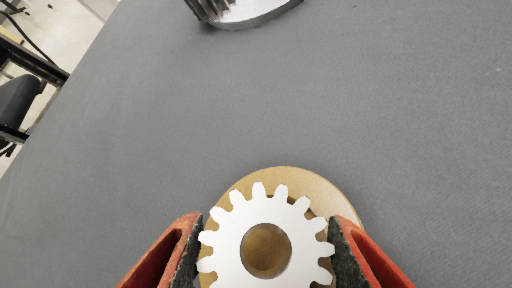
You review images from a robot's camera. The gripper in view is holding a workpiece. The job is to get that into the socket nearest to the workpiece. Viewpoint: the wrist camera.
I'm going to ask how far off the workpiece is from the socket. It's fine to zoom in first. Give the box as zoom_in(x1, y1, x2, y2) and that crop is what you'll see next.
zoom_in(170, 58, 400, 288)
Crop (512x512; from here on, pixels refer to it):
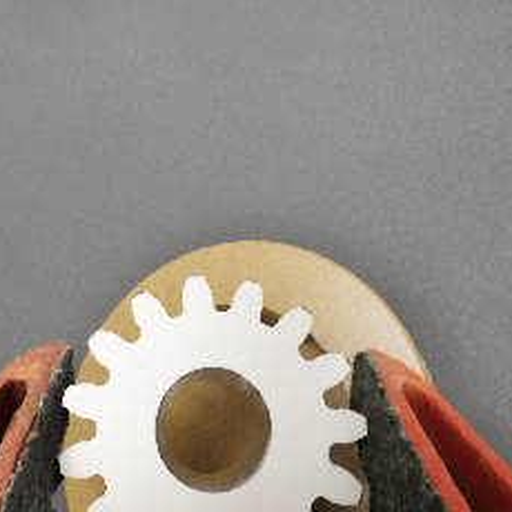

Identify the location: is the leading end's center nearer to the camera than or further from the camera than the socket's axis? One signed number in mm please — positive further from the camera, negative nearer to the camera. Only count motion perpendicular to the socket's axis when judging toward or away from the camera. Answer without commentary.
0

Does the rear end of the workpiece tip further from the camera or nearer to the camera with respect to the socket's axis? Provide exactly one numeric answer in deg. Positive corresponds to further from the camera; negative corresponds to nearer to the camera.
-26.4

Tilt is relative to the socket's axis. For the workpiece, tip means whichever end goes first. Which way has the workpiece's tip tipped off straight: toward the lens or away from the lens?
Away from the lens, by 26.4°.

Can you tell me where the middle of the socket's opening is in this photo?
(227, 426)

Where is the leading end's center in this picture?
(205, 425)

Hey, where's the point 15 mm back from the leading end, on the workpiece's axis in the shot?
(209, 426)

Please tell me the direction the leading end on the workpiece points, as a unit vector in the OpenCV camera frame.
[-0.02, 0.36, 0.93]

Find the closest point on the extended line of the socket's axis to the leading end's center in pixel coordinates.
(205, 420)

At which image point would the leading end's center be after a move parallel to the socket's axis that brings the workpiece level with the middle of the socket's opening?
(228, 431)
